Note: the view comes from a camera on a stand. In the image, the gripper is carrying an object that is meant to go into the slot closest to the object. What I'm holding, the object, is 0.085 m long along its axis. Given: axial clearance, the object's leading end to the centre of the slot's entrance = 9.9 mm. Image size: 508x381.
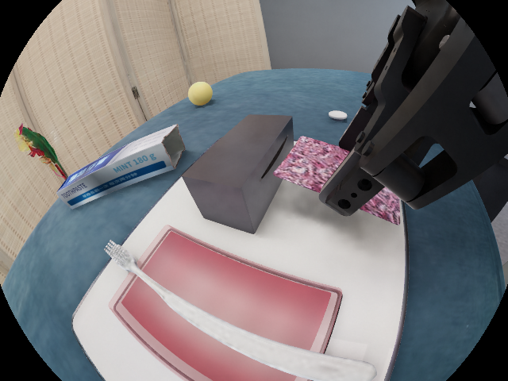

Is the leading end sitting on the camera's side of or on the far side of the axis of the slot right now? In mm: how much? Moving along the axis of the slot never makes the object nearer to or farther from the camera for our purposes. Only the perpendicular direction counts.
Hard to tell from this view: somewhere between 12.0 mm to the camera's side and 1.0 mm to the camera's side. A closer look or another angle would help.
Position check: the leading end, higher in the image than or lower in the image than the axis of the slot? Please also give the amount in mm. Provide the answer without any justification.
Higher, 3.0 mm
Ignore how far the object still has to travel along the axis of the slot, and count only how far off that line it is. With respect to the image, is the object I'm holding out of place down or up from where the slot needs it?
up
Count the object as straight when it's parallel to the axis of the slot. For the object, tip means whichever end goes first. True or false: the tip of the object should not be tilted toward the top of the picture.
True
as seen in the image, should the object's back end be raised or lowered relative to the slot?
it should be raised.
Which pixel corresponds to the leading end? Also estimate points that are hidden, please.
[288, 153]
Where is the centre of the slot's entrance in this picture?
[276, 156]
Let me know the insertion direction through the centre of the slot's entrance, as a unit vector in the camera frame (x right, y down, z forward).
[-0.89, -0.18, 0.41]
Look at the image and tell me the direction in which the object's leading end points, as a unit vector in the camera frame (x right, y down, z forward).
[-0.86, -0.34, 0.37]
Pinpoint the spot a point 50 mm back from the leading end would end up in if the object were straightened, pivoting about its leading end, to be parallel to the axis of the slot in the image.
[358, 164]
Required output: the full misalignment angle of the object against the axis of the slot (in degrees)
9.6 degrees
